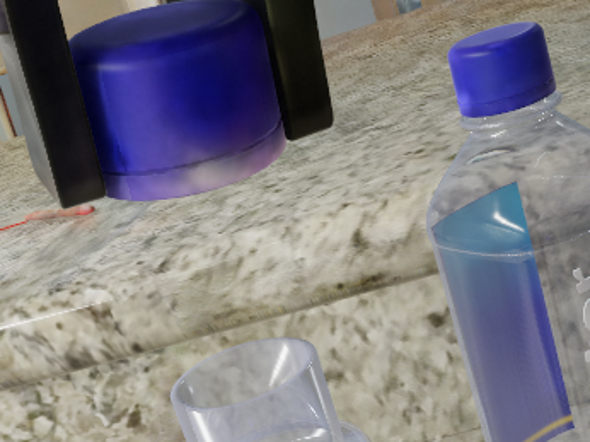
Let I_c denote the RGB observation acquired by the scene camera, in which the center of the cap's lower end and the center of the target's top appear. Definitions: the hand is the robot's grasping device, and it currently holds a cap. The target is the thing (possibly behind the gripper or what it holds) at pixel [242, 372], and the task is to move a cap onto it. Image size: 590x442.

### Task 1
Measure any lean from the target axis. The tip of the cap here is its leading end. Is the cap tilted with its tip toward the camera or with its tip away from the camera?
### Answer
It's tilted 7° with its tip away from the camera.
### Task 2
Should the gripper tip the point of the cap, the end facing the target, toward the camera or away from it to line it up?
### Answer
Toward the camera
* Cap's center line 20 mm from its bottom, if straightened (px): [143, 33]
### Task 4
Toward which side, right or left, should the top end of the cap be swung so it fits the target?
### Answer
left
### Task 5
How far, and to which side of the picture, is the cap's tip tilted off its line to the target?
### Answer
6° to the left
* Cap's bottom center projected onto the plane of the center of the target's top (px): [258, 362]
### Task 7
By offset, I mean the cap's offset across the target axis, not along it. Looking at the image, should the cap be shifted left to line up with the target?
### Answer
Yes
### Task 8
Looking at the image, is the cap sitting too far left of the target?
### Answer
No
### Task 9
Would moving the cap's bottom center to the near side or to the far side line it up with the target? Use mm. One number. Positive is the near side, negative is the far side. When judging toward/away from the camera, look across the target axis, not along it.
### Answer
2
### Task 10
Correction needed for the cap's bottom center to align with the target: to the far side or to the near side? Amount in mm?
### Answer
Near side, 2 mm
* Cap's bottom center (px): [187, 161]
